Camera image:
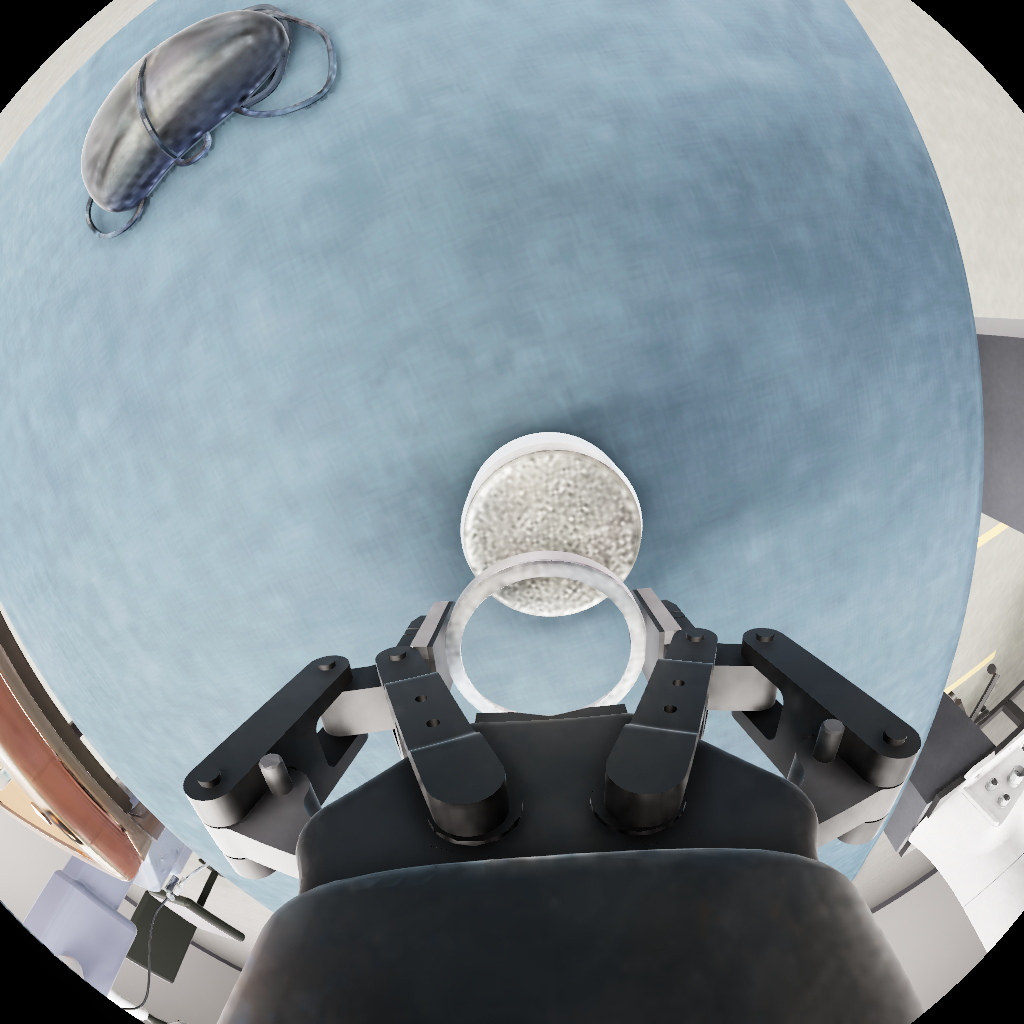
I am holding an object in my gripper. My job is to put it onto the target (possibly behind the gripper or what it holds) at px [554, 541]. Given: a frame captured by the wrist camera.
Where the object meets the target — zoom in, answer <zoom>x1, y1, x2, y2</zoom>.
<zoom>300, 350, 850, 900</zoom>
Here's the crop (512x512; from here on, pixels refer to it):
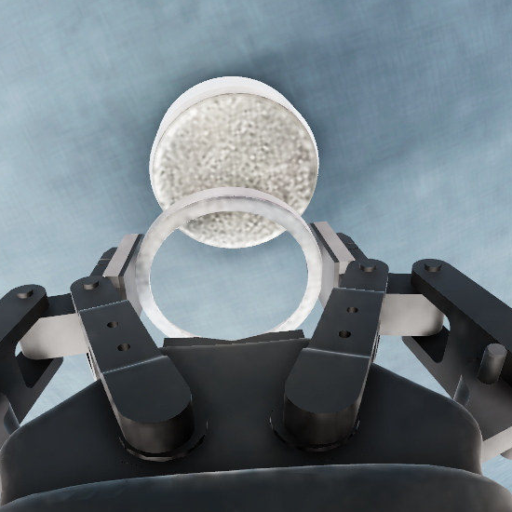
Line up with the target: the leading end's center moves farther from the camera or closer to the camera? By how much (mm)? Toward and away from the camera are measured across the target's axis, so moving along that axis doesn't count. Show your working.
Leading end at [228, 272], target at [236, 178]
Gap along the axis ≈ 9.5 mm
Pushed straight on, it lands at [227, 257]
Its miss has a component of 77.5 px farther from the camera
Scale that way ≈ 2.54 px/mm
Offset = 77.5 / 2.54 = 30.5 mm
Answer: Closer, 30.5 mm
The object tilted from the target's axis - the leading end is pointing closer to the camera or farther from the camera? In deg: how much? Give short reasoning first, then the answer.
If it were straight, the object would be seen about 36° from end-on
It's seen about 31° from end-on
Its tail end leans 36 - 31 = 5° closer to the camera, so its leading end points farther from the camera
Answer: Farther, 5°
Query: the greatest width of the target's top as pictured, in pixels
168 px
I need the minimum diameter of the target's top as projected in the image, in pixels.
154 px
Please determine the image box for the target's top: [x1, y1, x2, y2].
[152, 95, 318, 249]
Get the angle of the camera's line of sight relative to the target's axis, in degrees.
23°
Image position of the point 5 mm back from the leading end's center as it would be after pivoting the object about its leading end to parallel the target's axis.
[229, 281]
